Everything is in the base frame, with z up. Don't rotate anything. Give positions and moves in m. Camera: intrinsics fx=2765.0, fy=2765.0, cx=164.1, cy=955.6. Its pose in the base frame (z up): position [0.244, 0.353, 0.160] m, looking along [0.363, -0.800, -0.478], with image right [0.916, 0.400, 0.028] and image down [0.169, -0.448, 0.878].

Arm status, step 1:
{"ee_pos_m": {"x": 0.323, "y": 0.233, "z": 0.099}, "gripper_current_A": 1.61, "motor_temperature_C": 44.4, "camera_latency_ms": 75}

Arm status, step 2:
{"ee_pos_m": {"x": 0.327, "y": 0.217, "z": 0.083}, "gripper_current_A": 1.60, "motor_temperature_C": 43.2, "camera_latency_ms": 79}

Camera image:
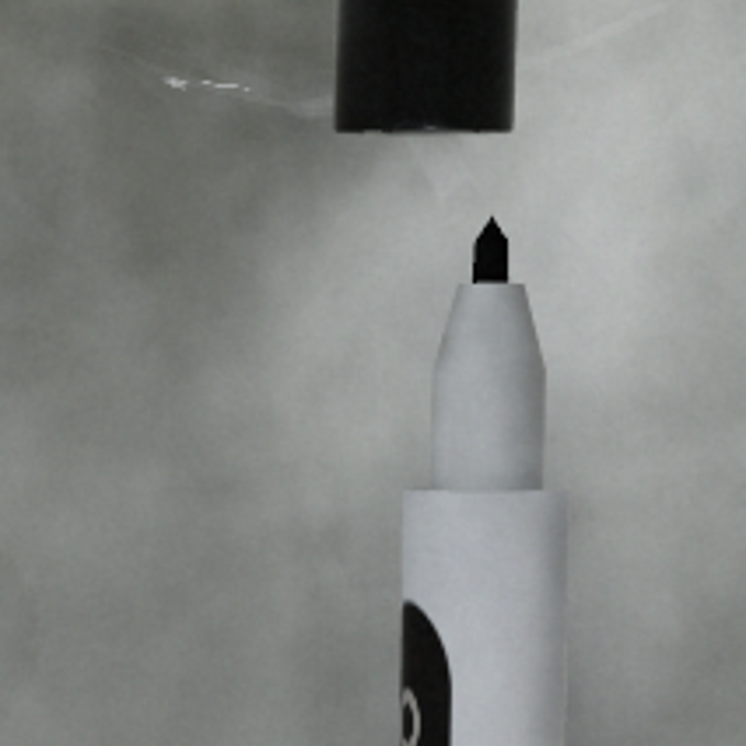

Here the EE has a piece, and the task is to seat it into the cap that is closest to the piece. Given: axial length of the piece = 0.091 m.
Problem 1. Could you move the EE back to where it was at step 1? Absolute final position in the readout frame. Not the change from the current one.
{"x": 0.323, "y": 0.233, "z": 0.099}
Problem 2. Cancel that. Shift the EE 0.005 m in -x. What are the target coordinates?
{"x": 0.322, "y": 0.217, "z": 0.083}
